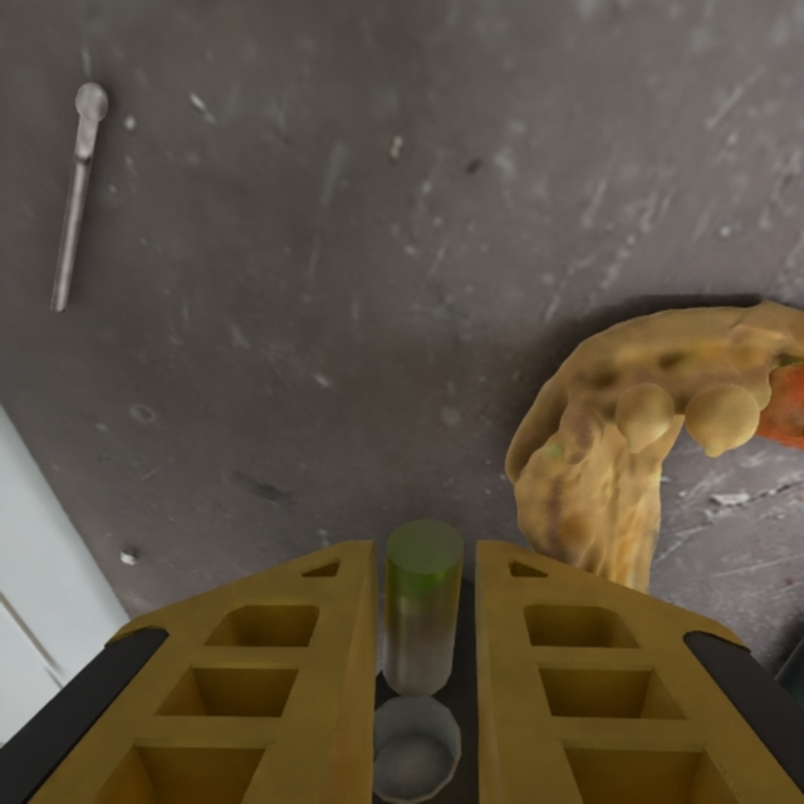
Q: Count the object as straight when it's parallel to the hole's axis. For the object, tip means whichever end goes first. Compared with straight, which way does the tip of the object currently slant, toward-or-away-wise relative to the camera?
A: Toward the camera
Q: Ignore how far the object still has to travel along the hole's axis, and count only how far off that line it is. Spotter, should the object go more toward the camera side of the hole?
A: Yes
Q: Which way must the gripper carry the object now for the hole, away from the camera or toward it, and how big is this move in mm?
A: Toward the camera, 7 mm.
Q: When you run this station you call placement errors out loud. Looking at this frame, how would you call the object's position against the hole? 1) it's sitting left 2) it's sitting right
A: 2
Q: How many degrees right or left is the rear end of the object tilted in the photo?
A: 6° right.
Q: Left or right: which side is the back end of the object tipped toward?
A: Right
